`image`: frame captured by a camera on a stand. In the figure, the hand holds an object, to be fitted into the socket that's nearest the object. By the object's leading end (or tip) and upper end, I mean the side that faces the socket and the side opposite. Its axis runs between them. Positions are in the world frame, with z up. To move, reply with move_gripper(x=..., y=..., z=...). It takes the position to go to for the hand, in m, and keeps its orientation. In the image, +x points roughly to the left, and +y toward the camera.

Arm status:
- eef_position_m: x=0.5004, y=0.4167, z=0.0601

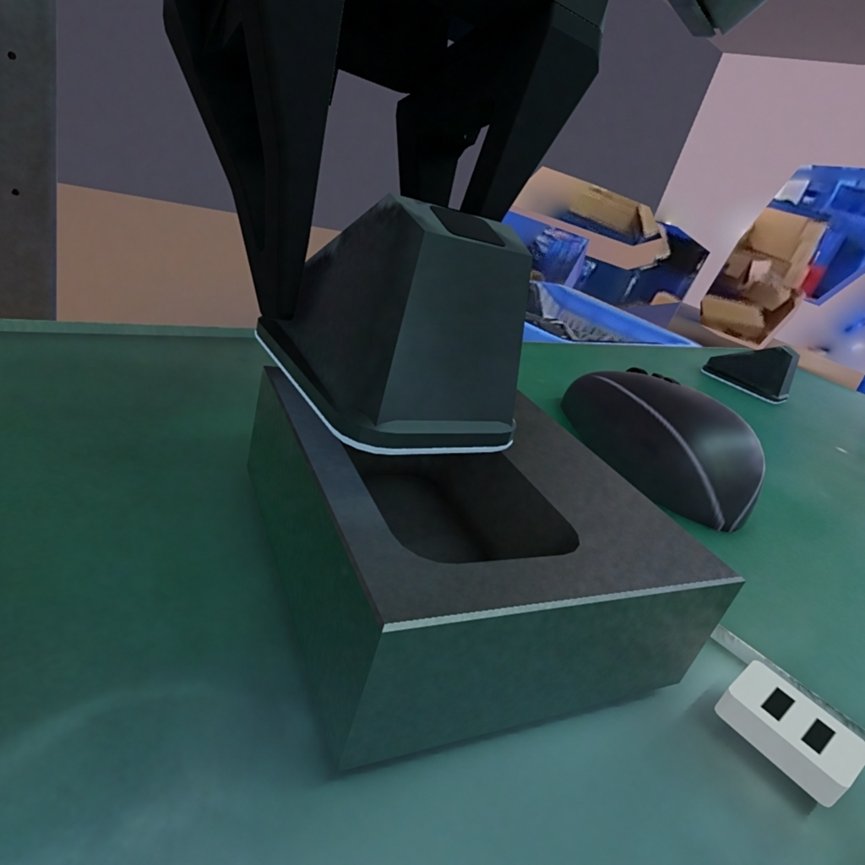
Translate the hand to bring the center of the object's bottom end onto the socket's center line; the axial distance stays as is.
move_gripper(x=0.4801, y=0.4263, z=0.0601)

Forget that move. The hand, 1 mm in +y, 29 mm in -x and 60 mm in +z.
move_gripper(x=0.4714, y=0.4177, z=0.1201)
